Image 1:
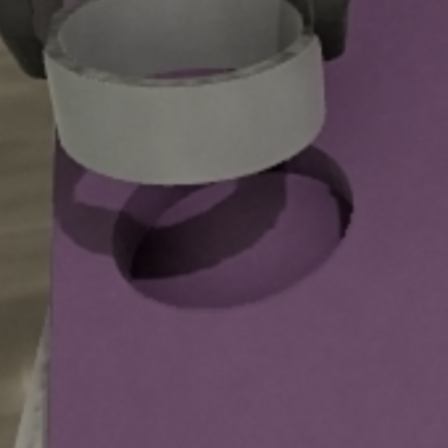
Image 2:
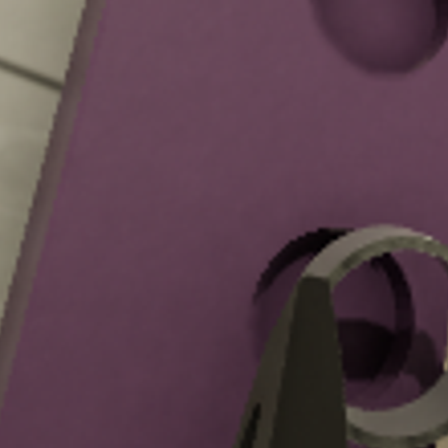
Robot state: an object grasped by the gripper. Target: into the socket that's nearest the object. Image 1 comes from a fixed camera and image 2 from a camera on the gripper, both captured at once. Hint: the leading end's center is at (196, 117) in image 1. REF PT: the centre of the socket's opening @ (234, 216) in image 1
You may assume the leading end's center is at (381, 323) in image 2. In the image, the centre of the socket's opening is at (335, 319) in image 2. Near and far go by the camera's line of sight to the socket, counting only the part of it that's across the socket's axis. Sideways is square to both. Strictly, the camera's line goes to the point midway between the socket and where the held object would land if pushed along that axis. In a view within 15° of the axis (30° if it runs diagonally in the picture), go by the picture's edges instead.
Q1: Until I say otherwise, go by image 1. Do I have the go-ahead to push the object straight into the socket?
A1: Not yet. Swing the object's back end 11° to the left and 10° toward the viewer, pivoting on its leading end. Then guide it straight in.

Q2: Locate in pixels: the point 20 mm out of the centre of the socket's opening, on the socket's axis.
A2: (186, 90)

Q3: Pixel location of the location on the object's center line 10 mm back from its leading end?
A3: (185, 34)

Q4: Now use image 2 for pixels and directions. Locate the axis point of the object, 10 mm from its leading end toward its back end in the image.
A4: (401, 340)

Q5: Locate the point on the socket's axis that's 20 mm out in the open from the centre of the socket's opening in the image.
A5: (393, 325)

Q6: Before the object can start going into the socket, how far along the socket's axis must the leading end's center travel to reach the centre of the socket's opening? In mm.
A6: 16 mm

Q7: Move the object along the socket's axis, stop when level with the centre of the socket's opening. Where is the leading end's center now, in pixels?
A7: (336, 319)

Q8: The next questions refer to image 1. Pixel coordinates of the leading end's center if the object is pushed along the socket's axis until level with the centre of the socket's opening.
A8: (233, 217)

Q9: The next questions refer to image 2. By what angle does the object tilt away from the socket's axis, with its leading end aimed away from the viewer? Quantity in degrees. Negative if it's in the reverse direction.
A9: 10
